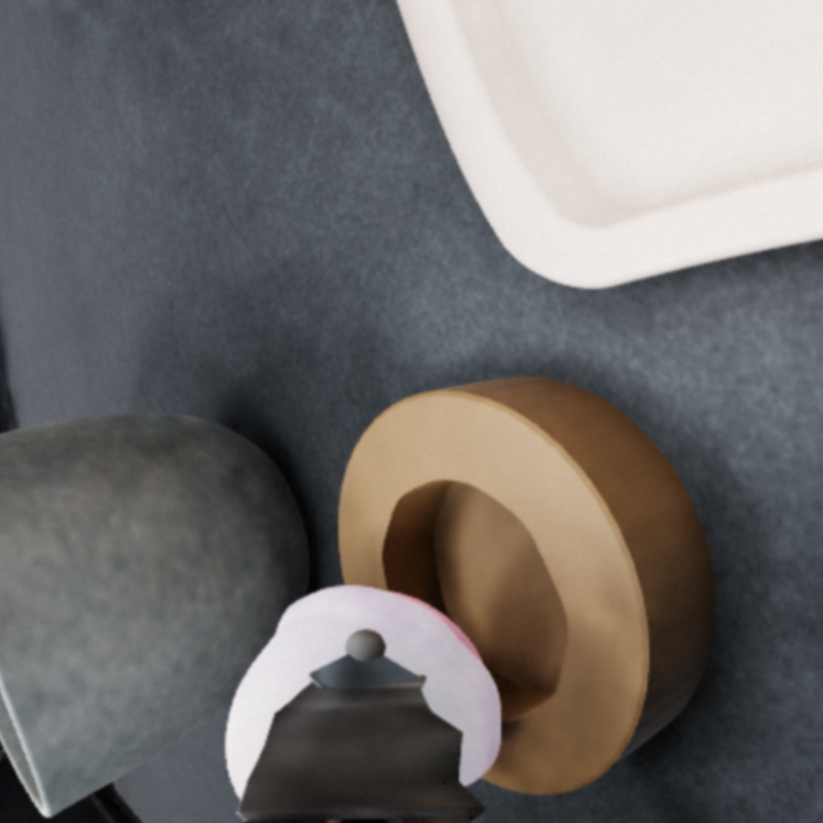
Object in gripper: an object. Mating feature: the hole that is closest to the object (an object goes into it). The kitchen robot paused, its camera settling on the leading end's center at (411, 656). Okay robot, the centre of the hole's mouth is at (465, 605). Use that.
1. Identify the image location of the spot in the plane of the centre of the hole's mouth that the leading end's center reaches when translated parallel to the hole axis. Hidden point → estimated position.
(442, 641)
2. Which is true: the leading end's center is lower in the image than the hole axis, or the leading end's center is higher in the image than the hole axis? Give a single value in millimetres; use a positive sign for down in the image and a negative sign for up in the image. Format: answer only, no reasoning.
4
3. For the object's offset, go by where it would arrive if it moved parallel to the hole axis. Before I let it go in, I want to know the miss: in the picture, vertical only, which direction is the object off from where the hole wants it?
Down
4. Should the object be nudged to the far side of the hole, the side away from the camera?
No
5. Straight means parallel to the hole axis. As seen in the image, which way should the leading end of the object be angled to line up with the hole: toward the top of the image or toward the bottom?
bottom
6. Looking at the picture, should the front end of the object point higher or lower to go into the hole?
lower
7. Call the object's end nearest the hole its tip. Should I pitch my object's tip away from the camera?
No.
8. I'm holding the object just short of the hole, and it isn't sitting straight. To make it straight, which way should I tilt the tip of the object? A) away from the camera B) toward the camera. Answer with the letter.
B
